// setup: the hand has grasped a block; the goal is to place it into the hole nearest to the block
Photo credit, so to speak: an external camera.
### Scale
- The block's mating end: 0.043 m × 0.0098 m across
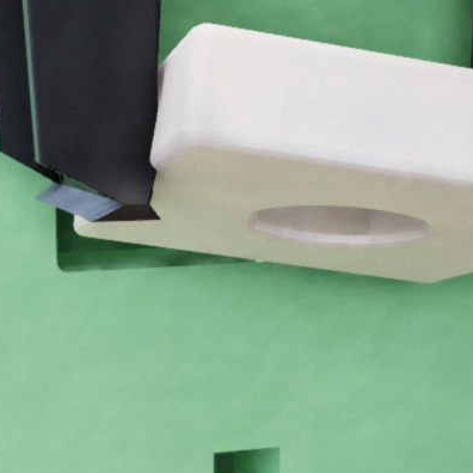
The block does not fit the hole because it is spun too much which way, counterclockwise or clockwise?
clockwise
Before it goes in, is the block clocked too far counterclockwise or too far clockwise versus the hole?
clockwise
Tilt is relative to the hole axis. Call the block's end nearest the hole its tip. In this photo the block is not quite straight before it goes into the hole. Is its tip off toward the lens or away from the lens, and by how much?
Away from the lens, 4.3°
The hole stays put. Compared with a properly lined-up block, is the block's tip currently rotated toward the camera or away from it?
The tip is rotated 4.3° away from the camera.
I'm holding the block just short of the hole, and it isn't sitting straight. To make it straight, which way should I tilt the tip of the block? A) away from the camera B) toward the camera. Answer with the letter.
B
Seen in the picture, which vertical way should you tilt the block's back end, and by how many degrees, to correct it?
Down, 15.2°
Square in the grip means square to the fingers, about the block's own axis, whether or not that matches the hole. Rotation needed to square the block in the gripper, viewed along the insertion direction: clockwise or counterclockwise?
Counterclockwise
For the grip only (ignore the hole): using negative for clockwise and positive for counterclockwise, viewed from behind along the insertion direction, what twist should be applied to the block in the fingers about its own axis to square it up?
9.6°
